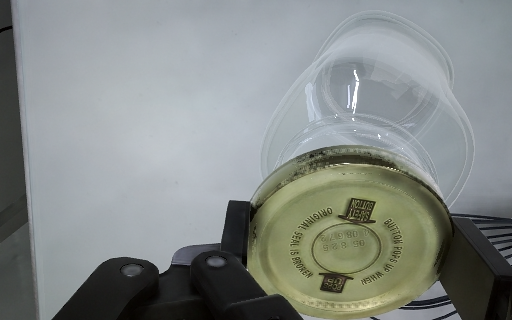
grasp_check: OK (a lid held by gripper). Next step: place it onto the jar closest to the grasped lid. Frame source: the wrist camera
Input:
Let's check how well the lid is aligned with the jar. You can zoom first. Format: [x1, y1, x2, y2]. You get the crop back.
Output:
[210, 30, 500, 320]
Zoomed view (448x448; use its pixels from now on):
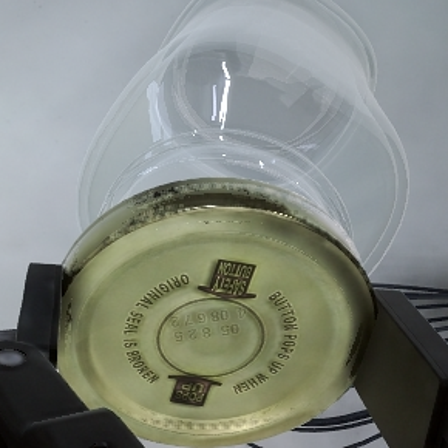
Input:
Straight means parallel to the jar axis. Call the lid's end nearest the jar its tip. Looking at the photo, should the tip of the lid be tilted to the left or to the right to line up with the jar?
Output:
To the right.
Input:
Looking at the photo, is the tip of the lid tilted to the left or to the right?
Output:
To the left.
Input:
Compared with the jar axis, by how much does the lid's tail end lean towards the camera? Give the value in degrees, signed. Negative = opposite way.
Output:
-7
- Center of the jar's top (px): [214, 276]
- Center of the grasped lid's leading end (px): [206, 307]
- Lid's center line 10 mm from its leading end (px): [211, 339]
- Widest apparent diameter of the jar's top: 267 px
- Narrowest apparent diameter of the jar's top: 226 px
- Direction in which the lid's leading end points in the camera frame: [0.04, -0.55, 0.84]
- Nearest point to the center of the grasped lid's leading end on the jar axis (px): [207, 306]
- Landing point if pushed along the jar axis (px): [213, 276]
